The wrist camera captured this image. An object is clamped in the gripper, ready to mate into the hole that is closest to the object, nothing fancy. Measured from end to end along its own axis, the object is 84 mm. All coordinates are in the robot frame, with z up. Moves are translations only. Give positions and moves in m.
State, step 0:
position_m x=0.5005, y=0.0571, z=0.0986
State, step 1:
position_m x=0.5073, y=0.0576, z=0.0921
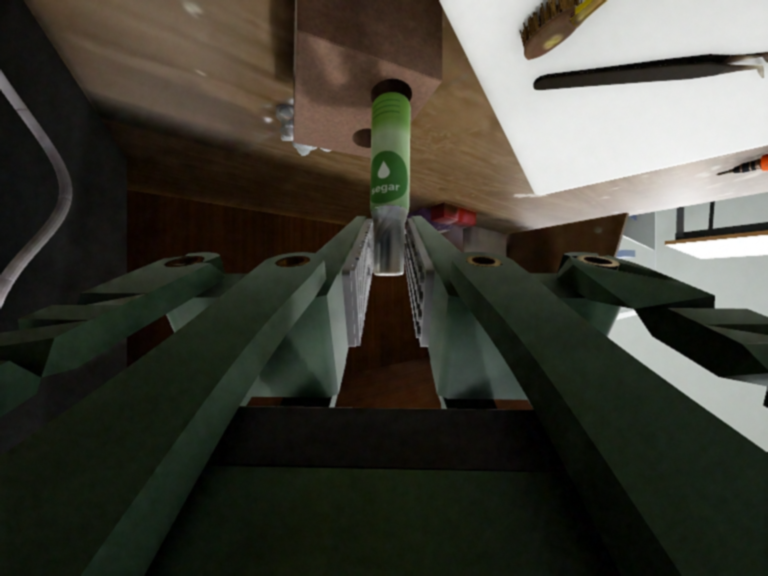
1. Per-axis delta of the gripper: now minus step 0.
x=0.0068, y=0.0005, z=-0.0065
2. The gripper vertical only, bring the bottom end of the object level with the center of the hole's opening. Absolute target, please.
x=0.5073, y=0.0576, z=0.0850
